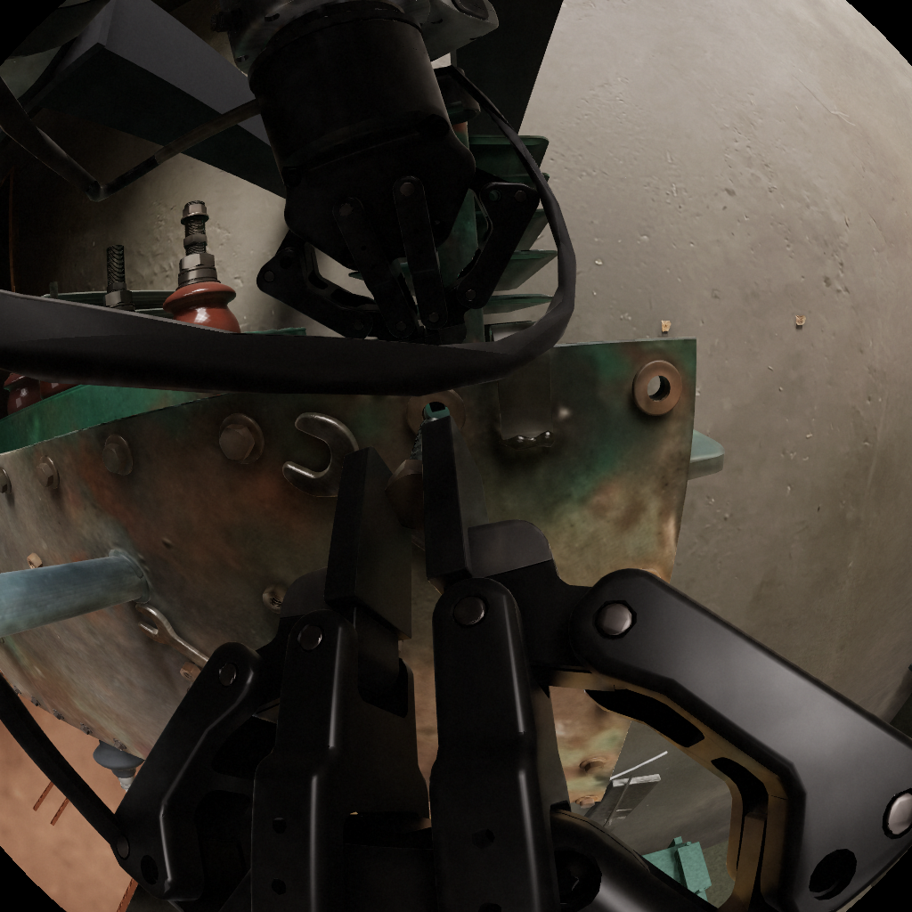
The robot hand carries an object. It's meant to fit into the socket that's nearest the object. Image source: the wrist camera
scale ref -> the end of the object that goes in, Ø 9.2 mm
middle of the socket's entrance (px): [435, 415]
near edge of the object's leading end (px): [436, 417]
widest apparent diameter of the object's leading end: 29 px
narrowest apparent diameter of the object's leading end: 26 px
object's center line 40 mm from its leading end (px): [421, 488]
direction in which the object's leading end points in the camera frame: [0.02, -0.39, 0.92]
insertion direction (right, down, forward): [0.02, -0.37, 0.93]
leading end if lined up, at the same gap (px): [429, 441]
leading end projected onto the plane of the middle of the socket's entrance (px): [439, 405]
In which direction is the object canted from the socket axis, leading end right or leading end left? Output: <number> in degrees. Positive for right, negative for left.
-1
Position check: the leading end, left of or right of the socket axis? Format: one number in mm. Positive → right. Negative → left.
0.4
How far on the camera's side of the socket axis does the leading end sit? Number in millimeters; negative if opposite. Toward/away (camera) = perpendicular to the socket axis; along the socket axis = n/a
4.1
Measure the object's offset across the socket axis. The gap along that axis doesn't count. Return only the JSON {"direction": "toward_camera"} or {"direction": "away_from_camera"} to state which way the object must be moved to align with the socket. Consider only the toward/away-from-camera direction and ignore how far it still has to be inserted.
{"direction": "away_from_camera"}
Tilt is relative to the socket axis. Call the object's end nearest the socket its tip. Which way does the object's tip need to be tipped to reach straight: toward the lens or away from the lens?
Away from the lens, by 2°.
